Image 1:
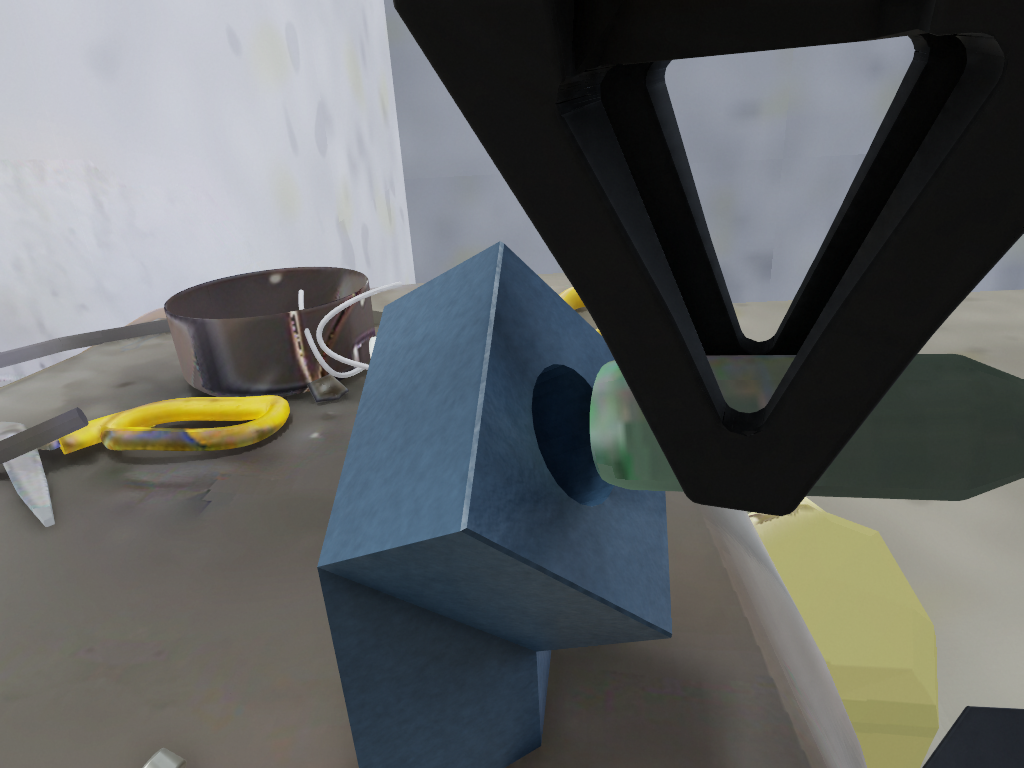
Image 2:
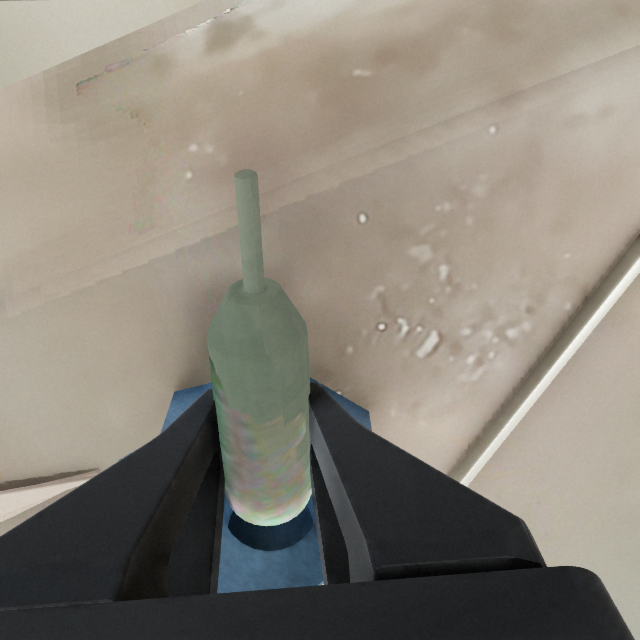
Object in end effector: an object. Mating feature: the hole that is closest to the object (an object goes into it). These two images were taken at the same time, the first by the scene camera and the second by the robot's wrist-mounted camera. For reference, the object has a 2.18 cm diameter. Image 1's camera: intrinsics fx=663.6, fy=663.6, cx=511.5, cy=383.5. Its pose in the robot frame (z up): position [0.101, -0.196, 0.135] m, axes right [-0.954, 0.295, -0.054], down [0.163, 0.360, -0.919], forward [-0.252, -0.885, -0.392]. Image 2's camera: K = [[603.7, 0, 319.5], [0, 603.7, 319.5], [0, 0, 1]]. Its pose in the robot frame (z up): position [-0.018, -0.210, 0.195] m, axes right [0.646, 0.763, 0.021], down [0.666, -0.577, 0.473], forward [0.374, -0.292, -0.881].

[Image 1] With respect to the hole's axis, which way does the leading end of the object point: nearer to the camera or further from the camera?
nearer
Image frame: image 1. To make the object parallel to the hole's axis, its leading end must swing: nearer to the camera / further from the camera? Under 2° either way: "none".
further
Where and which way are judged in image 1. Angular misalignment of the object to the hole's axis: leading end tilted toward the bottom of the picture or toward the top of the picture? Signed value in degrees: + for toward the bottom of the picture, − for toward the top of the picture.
-18
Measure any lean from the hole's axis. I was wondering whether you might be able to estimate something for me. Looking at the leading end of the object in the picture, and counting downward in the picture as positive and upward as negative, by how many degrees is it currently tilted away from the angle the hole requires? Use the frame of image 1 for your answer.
-18°
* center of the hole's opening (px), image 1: (577, 433)
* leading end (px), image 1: (607, 422)
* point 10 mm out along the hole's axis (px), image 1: (627, 417)
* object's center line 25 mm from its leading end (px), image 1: (766, 424)
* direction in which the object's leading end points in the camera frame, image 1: [-0.91, 0.01, 0.42]
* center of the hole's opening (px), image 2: (270, 499)
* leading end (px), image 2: (269, 492)
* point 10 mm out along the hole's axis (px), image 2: (270, 486)
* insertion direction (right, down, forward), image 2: [-0.07, 0.56, 0.82]
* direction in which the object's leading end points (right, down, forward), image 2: [0.00, 0.81, 0.58]
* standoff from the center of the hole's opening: 6.1 mm
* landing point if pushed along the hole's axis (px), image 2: (269, 500)
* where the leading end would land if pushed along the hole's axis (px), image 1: (577, 431)
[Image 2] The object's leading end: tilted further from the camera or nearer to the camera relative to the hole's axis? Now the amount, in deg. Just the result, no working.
nearer, 20°
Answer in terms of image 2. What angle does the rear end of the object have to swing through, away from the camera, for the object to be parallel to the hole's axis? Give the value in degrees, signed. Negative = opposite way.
-20
